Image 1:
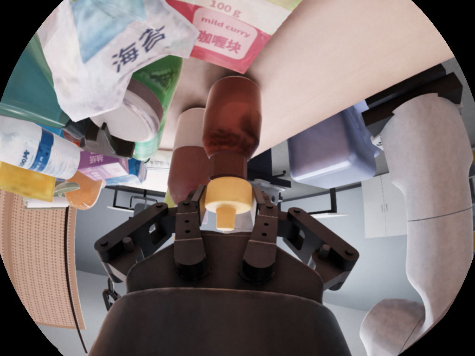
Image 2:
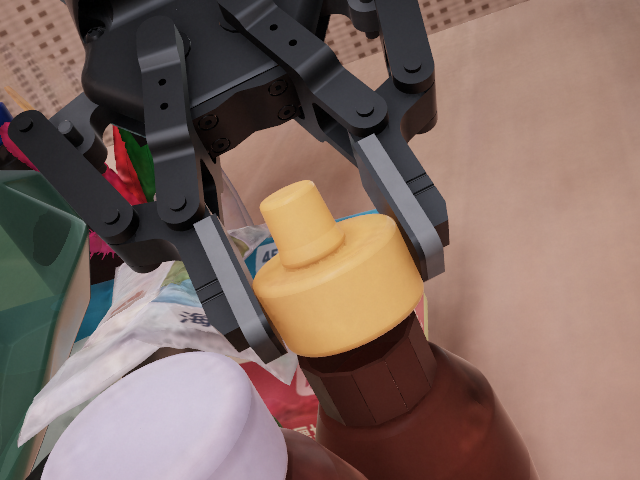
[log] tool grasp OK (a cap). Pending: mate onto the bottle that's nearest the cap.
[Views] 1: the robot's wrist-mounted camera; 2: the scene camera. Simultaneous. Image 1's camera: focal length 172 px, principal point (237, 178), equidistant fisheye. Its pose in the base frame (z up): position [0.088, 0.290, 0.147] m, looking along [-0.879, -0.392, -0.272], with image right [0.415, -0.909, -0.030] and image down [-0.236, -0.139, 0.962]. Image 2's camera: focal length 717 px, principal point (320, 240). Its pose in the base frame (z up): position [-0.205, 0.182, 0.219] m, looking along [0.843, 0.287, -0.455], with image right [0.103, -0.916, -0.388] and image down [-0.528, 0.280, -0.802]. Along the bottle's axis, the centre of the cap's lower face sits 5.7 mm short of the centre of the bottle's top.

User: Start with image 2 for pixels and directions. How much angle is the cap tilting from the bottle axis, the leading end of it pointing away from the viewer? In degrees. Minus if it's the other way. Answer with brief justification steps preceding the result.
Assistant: If it were straight, the cap would be seen about 56° from end-on
It's seen about 68° from end-on
Its back end leans 68 - 56 = 12° away from the viewer, so its leading end points toward the viewer
=> -12
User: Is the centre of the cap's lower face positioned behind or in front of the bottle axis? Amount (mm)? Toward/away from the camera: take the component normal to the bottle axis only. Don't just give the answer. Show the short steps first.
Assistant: Image 2: leading end at (356, 316), bottle at (354, 331)
Image 1: leading end at (229, 186), bottle at (227, 179)
Let g be the gap along the axis, d the offset away from image 2's camera, and s the offset to the right in image 2
s ≈ 2.3 mm
In image 2 it looks 3.3 mm out along the axis: 0.82 g + 0.57 d = 3.3
In image 1 it looks 6.2 mm out along the axis: 0.96 g - 0.26 d + 0.01 s = 6.2
Solving: g = 5.8 mm, d = -2.5 mm
=> 2.5 mm in front
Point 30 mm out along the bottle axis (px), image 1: (226, 212)
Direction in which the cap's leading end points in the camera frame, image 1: [0.01, -0.89, 0.46]
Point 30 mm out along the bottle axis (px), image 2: (311, 243)
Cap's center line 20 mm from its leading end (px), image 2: (324, 251)
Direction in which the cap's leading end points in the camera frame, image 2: [0.42, 0.87, 0.26]
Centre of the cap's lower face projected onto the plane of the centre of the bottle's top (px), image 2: (364, 332)
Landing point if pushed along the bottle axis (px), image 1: (229, 180)
